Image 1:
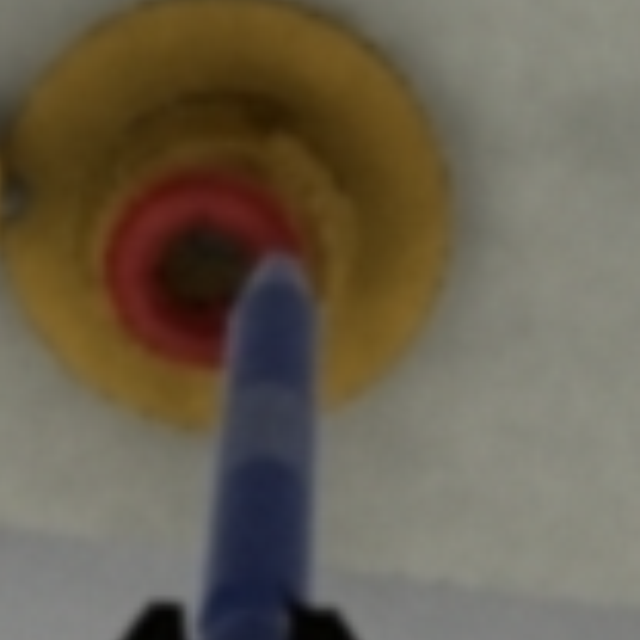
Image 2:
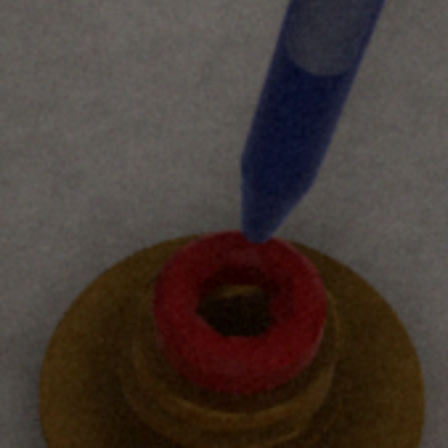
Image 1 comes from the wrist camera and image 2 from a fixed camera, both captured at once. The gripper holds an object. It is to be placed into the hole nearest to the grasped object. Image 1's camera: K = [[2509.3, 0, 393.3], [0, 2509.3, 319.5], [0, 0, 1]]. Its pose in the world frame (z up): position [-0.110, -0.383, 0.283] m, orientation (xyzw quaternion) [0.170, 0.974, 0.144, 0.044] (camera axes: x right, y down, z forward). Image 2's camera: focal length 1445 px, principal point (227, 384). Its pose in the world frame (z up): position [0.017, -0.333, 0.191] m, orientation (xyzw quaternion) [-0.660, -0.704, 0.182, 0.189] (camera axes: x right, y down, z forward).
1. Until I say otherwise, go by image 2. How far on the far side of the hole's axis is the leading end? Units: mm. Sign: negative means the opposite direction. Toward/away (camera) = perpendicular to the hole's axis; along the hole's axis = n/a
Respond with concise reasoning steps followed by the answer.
Image 2: leading end at (256, 230), hole at (240, 293)
Image 1: leading end at (279, 268), hole at (202, 277)
Let g be the gap along the axis, d the offset away from image 2's camera, and s the offset to the right in image 2
s ≈ 1.2 mm
In image 2 it looks 6.6 mm out along the axis: 0.56 g + 0.83 d - 0.01 s = 6.6
In image 1 it looks -3.2 mm out along the axis: 0.3 g - 0.63 d + 0.72 s = -3.2
Solving: g = 1.3 mm, d = 7.1 mm
Final answer: 7.1

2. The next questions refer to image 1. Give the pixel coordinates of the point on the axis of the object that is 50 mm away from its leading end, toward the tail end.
(258, 566)

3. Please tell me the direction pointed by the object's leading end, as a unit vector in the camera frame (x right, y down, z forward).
[-0.01, -0.44, 0.90]

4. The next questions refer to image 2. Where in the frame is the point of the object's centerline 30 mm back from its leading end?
(326, 30)

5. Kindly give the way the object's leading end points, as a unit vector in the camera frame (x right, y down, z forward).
[-0.18, 0.48, 0.86]

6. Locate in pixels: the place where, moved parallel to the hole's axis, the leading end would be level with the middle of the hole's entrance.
(255, 238)

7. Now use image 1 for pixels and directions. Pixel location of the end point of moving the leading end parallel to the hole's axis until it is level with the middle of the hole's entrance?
(281, 264)

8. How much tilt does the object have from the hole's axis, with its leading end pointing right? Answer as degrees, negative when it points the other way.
-5

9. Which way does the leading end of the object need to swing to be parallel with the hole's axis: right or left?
right
